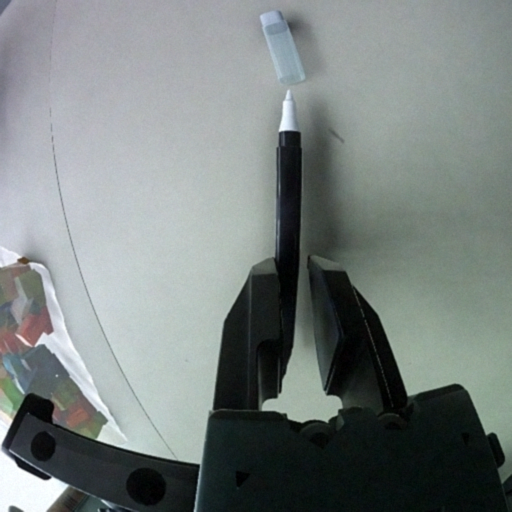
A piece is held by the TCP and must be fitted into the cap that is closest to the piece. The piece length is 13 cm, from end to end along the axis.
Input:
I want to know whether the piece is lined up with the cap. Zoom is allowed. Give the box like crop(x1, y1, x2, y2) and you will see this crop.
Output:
crop(230, 60, 370, 200)
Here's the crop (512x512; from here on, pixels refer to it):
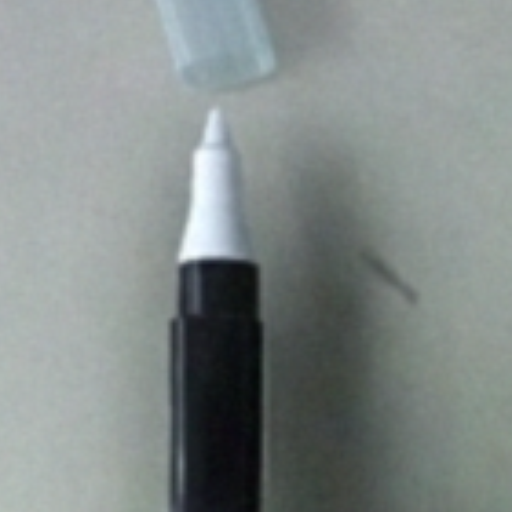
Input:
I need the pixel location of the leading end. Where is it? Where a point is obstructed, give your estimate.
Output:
[217, 107]
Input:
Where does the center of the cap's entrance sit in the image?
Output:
[228, 70]
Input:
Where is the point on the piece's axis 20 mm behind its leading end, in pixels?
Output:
[219, 289]
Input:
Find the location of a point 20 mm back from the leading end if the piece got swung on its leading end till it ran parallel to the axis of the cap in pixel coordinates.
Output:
[265, 285]
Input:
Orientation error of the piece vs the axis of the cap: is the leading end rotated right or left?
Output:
Right
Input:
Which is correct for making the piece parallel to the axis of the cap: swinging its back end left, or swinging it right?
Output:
Right
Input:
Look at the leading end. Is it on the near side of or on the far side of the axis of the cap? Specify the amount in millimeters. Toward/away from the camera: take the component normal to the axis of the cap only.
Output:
4 mm to the near side
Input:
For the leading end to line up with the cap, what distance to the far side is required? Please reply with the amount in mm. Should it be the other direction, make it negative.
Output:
4
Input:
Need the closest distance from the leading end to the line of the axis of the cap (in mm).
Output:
5
